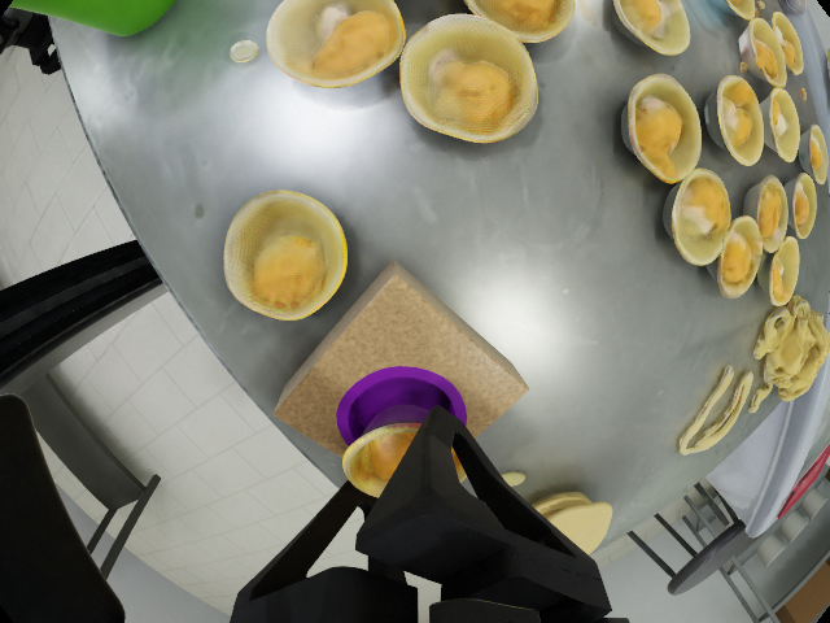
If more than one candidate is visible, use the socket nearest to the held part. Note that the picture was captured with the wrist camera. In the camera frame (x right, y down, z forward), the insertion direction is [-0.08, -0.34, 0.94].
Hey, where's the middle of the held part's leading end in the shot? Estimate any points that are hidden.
(404, 429)
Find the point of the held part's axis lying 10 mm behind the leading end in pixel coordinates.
(405, 445)
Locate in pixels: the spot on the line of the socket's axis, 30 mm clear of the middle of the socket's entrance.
(406, 470)
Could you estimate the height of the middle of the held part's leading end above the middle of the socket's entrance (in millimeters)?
3
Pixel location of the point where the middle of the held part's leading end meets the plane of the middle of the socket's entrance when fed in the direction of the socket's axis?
(404, 425)
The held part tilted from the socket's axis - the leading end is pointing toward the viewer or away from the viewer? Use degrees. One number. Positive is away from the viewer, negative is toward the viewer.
-5
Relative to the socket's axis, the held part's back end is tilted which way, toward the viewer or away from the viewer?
away
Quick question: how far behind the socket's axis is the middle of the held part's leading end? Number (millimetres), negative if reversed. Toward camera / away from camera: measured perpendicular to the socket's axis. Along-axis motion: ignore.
1
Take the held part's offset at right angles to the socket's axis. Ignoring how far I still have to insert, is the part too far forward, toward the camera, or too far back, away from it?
It's too far back.
